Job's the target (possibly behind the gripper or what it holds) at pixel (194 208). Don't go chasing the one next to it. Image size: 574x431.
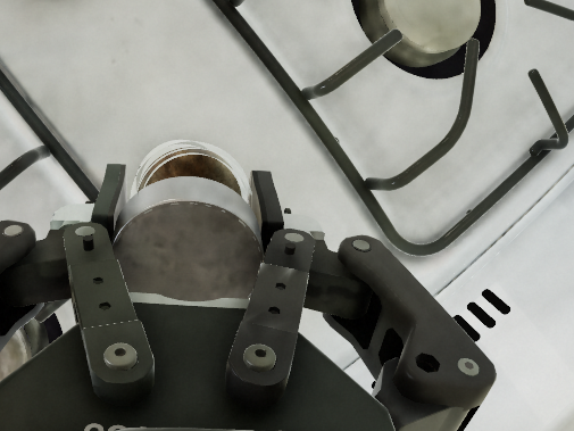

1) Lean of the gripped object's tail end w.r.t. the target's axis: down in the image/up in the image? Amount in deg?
23° down
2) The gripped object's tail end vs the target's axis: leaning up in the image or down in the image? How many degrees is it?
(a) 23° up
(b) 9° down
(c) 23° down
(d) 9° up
c
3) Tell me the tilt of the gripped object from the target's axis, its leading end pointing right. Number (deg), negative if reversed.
4
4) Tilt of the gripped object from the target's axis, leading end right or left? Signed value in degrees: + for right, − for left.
4
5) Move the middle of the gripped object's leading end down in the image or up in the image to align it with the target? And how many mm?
8.2 mm up
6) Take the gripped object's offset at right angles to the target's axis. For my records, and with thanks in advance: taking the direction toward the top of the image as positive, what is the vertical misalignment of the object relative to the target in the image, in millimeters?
-8.2 mm
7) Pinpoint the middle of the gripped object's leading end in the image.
(187, 240)
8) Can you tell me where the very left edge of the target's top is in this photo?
(134, 209)
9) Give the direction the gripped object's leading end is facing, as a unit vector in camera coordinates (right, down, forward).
[0.02, -0.57, 0.82]
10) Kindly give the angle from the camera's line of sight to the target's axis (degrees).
9
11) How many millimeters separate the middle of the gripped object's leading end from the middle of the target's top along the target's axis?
Hard to tell when looking along the axis: probably 1 to 19 mm. A look from the side would help.
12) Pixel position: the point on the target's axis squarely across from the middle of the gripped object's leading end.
(197, 213)
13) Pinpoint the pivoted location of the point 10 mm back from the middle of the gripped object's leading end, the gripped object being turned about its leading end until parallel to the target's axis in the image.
(189, 247)
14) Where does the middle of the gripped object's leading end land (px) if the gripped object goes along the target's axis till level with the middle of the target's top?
(184, 233)
